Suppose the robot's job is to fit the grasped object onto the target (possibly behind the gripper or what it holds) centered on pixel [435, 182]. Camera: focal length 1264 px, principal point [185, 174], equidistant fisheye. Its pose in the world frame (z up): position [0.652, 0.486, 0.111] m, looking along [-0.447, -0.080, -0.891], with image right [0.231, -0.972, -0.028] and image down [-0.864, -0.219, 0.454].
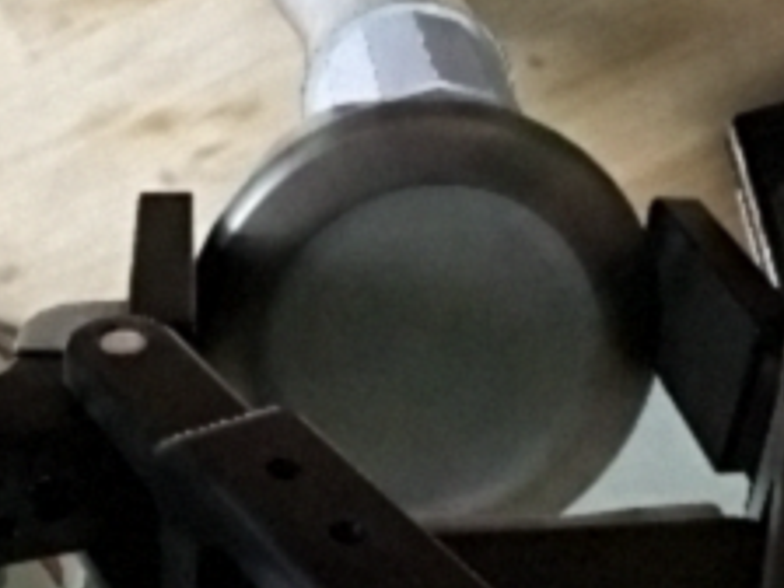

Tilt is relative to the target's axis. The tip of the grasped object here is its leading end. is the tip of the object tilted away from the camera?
yes
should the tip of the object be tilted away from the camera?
no
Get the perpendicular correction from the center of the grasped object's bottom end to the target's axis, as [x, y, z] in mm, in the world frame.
[2.4, -15.0, 0.0]
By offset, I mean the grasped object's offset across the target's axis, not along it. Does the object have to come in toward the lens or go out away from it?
out
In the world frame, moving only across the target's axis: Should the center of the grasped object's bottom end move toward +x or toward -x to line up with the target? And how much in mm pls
2 mm +x
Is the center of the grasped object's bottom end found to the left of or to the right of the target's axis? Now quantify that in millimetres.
14 mm left
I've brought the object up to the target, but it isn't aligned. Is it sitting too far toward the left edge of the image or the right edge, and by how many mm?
The left edge, 14 mm
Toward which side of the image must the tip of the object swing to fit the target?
Right
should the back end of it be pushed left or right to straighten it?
left
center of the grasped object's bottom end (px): [370, 234]
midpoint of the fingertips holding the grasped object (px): [413, 242]
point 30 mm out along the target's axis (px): [460, 261]
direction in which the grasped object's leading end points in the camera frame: [0.01, -0.20, 0.98]
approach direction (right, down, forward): [0.03, -0.45, 0.89]
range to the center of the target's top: 24.6 cm
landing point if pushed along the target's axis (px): [358, 176]
